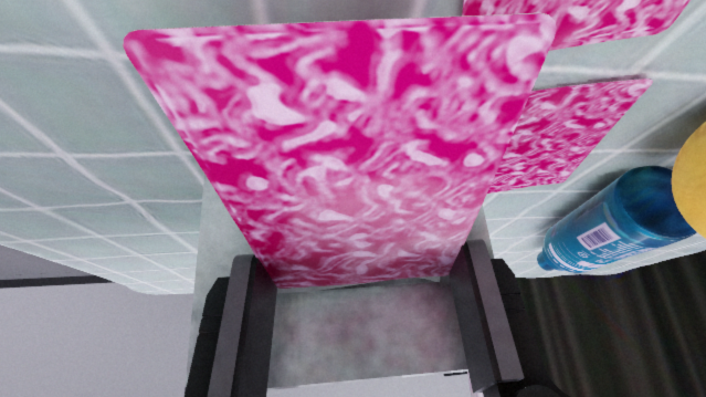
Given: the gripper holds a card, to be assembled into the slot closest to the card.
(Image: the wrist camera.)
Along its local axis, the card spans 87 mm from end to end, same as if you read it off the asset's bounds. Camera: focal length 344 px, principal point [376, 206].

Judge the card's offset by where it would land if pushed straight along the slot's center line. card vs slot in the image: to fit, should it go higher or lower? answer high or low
high
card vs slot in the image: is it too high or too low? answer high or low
low
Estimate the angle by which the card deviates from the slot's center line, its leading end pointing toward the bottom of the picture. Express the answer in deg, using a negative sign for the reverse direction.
13
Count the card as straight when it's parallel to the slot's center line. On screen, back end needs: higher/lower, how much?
Lower, 13°
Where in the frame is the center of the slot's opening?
[349, 280]
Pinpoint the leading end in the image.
[364, 282]
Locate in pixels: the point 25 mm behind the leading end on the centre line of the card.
[361, 248]
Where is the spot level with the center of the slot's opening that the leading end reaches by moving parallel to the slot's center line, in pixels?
[366, 284]
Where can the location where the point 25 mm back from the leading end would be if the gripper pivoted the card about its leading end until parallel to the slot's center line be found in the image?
[349, 269]
